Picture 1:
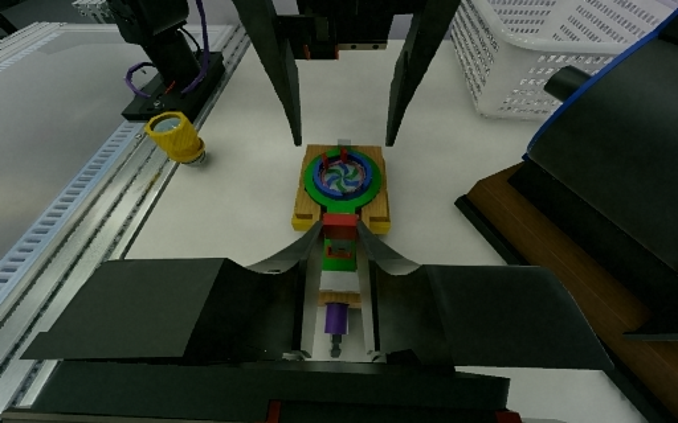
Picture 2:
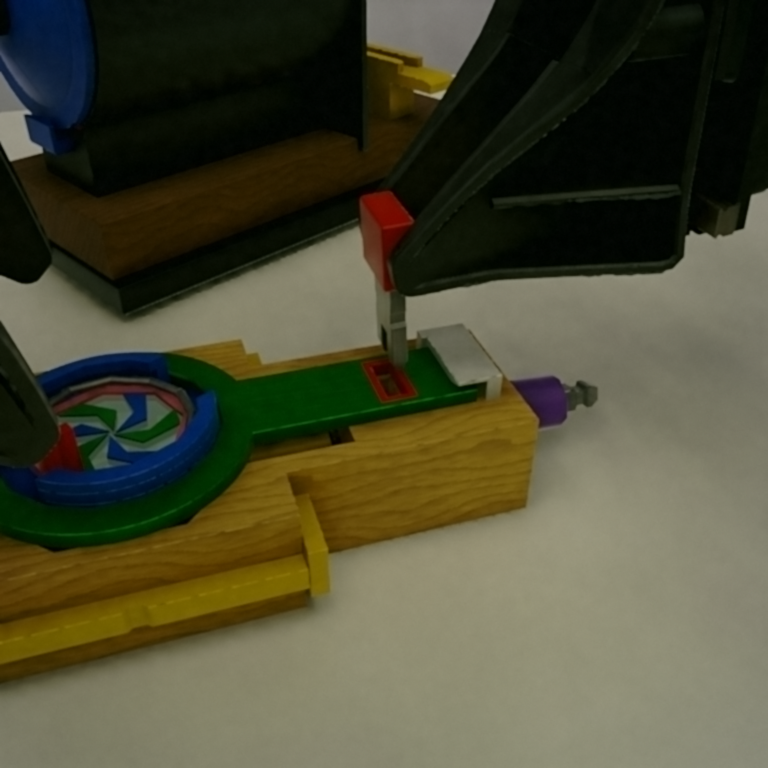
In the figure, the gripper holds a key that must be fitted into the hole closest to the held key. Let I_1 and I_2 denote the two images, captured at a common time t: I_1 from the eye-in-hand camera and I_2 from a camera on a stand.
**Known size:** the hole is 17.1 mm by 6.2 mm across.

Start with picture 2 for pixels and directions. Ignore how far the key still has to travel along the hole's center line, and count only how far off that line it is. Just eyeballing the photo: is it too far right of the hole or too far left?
It's too far right.
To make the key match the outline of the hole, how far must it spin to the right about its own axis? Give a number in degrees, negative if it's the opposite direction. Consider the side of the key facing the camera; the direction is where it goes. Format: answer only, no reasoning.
0
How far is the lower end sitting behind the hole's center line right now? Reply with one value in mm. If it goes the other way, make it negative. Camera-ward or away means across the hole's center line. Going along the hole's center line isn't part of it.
3
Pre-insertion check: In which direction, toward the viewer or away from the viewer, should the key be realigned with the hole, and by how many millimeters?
Toward the viewer, 3 mm
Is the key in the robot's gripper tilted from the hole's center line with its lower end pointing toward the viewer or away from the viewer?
Away
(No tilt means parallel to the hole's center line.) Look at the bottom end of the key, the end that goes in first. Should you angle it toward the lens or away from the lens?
toward
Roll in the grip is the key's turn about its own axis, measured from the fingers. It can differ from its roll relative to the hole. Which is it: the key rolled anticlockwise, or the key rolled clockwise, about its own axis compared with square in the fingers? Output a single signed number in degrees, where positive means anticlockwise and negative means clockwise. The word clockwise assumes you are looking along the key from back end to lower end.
-1
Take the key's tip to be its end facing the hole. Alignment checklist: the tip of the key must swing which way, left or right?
left
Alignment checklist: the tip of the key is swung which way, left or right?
right
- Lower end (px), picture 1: x=341, y=251
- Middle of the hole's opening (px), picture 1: x=339, y=251
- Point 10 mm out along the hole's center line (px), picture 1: x=339, y=247
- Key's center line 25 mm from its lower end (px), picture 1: x=340, y=238
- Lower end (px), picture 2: x=392, y=358
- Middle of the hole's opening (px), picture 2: x=388, y=378
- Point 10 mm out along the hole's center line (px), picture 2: x=388, y=352
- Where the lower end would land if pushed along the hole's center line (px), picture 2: x=392, y=374
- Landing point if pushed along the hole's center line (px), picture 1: x=341, y=253
